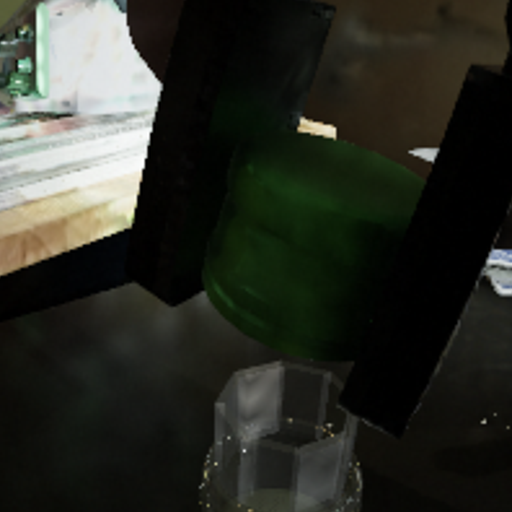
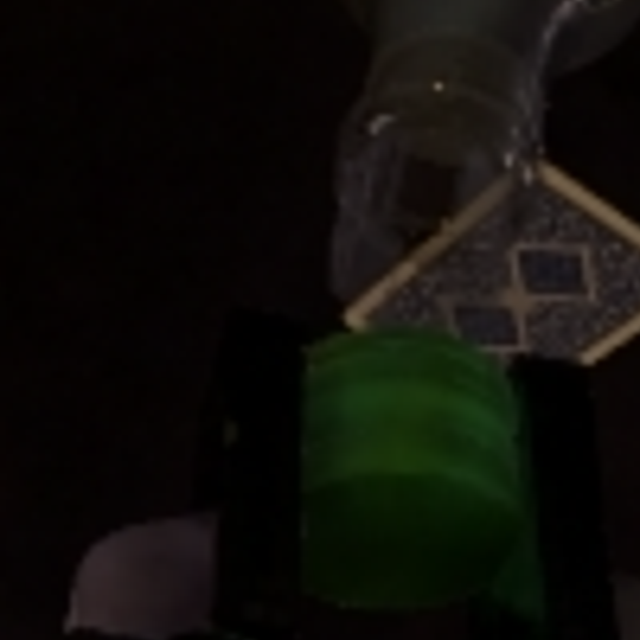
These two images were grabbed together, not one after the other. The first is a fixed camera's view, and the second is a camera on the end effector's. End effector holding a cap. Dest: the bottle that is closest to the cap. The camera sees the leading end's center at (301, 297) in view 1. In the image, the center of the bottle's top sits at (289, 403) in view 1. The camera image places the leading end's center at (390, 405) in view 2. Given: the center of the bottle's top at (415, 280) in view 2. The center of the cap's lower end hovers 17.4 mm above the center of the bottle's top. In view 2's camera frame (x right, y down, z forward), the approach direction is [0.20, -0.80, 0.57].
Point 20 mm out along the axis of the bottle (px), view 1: (302, 278)
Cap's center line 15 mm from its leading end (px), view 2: (395, 527)
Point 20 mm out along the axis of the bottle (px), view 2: (384, 424)
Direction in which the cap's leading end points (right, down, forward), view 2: [0.00, -0.80, 0.60]
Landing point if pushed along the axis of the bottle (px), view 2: (416, 281)
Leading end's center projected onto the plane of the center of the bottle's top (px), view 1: (290, 404)

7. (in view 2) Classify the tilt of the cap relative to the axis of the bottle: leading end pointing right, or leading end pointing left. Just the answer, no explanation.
Left

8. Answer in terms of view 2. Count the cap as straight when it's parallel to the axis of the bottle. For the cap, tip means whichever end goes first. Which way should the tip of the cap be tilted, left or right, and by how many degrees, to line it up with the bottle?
Right, 12 degrees

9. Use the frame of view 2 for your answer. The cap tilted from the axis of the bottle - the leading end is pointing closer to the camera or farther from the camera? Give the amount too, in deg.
Farther, 2°

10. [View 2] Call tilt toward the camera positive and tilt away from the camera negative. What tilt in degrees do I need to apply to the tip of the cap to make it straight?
+2°

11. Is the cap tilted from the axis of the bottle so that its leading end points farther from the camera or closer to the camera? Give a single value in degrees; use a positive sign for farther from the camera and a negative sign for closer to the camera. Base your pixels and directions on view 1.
1
